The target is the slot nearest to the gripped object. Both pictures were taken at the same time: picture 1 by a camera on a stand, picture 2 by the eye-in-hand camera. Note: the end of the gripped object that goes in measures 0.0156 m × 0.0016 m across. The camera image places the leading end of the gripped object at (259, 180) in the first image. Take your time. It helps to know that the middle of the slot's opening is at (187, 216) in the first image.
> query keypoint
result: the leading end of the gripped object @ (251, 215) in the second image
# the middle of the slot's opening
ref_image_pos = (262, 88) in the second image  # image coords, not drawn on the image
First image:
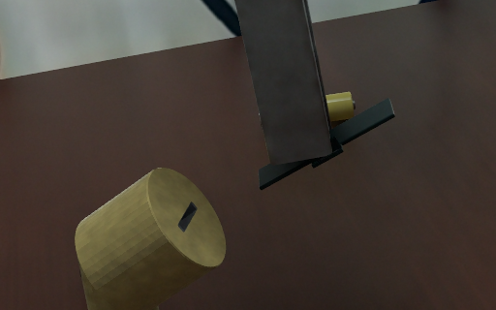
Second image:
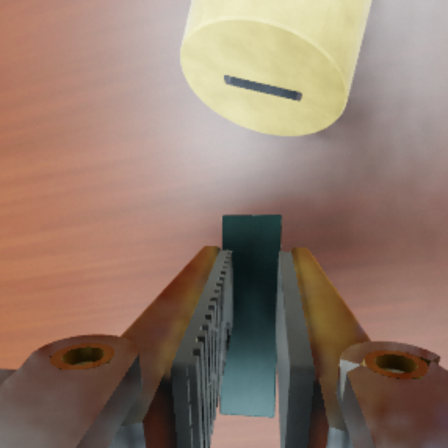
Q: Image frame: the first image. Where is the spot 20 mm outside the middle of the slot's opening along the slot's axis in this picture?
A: (229, 188)
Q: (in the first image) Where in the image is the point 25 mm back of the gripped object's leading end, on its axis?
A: (320, 146)
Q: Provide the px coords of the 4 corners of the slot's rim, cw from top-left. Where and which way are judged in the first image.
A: (190, 202), (196, 209), (184, 230), (178, 224)
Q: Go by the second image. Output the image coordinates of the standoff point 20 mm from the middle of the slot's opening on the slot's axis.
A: (243, 168)
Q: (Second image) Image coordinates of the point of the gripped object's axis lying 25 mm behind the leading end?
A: (249, 312)
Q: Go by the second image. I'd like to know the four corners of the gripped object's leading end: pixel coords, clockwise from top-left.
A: (221, 214), (281, 214), (282, 215), (223, 215)
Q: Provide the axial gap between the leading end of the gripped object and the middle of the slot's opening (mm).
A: 29.1 mm
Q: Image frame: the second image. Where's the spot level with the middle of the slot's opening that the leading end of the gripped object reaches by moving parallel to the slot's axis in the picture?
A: (278, 103)
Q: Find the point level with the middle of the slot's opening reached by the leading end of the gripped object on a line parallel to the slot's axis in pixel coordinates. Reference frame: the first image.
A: (198, 221)
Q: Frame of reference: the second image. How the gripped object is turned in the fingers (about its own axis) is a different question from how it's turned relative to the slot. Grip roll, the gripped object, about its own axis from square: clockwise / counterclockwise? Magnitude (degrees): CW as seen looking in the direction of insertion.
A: Counterclockwise, 8°
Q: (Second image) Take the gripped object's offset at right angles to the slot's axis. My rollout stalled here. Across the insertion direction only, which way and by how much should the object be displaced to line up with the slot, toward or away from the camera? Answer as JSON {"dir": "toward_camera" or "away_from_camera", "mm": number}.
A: {"dir": "toward_camera", "mm": 4.1}
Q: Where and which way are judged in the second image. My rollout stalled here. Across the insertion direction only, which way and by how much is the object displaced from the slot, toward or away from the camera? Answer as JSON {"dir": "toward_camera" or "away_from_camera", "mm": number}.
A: {"dir": "away_from_camera", "mm": 4.1}
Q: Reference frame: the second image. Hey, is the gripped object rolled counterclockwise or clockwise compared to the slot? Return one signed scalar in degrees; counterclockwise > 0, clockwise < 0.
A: 7
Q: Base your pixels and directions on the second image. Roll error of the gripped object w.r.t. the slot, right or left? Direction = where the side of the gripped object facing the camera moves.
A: Left
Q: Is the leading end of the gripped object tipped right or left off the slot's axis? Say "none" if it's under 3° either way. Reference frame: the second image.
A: Left
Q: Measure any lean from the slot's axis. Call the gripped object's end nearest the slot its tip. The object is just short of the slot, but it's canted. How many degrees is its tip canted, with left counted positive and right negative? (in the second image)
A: +13°
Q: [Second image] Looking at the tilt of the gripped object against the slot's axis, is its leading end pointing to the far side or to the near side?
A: Near side
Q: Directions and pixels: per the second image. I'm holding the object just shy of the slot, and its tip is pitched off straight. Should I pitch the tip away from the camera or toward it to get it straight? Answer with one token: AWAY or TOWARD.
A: AWAY
